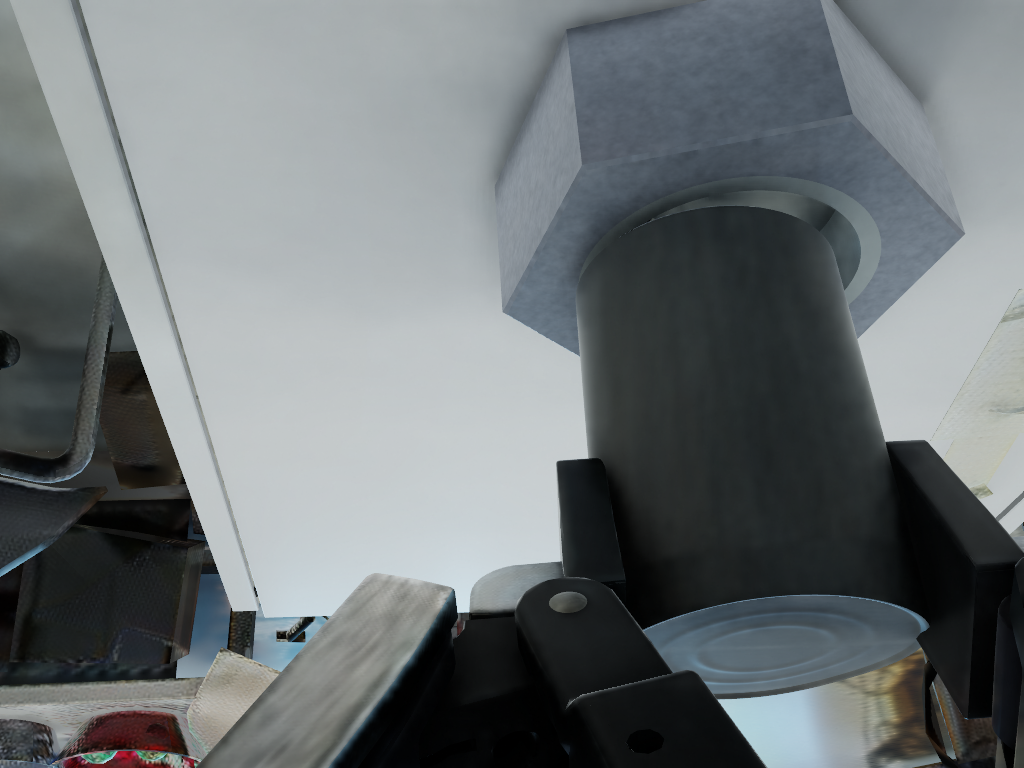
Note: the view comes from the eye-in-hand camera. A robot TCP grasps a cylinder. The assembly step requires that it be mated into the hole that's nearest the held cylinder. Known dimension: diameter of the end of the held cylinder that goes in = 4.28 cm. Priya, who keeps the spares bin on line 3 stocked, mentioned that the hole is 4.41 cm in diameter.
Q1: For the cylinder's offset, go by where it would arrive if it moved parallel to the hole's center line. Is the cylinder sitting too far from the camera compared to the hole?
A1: No
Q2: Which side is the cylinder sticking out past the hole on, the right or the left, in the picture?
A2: left
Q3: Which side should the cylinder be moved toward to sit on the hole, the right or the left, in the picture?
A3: right
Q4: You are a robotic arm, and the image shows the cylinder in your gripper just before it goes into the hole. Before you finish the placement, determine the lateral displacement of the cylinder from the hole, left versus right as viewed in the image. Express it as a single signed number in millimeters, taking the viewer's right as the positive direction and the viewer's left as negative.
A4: -4.1 mm
